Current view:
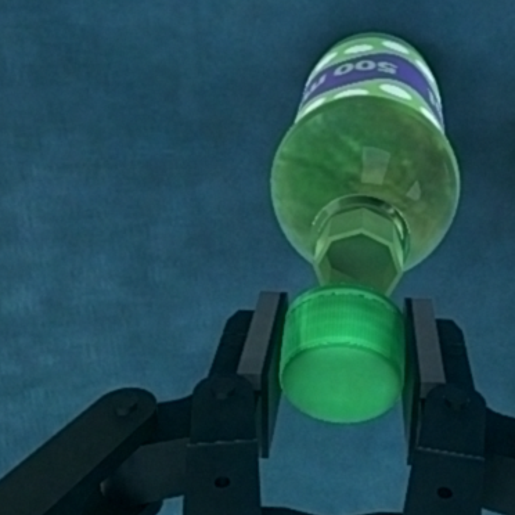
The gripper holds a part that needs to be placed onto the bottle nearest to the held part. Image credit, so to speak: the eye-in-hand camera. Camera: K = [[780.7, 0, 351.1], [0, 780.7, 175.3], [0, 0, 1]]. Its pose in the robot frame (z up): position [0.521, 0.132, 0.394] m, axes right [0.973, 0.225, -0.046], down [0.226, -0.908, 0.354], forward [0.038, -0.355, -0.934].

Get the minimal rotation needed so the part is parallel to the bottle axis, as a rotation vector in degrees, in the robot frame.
[-14, -3, 0]

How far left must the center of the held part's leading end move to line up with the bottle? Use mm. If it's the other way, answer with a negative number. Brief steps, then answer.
Leading end at [345, 327], bottle at [358, 269]
Gap along the axis ≈ 25.0 mm
Pushed straight on, it lands at [349, 280]
Its miss has a component of 7.1 px left
Scale that way ≈ 3.57 px/mm
Offset = 7.1 / 3.57 = 2.0 mm
Final answer: -2.0

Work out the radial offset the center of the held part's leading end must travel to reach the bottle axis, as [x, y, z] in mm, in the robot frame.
[1.4, 3.9, 0.0]

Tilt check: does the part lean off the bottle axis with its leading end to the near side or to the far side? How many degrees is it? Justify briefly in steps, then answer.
If it were straight, the part would be seen about 32° from end-on
It's seen about 46° from end-on
Its tail end leans 46 - 32 = 14° to the far side, so its leading end points to the near side
Final answer: 14° to the near side

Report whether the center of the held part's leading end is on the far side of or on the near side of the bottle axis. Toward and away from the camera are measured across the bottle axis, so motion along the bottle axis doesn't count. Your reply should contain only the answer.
far side

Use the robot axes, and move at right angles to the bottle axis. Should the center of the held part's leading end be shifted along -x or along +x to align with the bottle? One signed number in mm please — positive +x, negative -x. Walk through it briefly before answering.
Move right ≈ 2.0 mm, along [0.99, 0.15, 0.00]
Move to the far side ≈ -3.7 mm, along [0.15, -0.99, 0.00]
x: 2.0 × 0.99 + -3.7 × 0.15 = 1.4 mm
Final answer: 1.4
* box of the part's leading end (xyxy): [284, 282, 405, 368]
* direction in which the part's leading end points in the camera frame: [0.04, -0.57, 0.82]
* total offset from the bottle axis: 4.2 mm
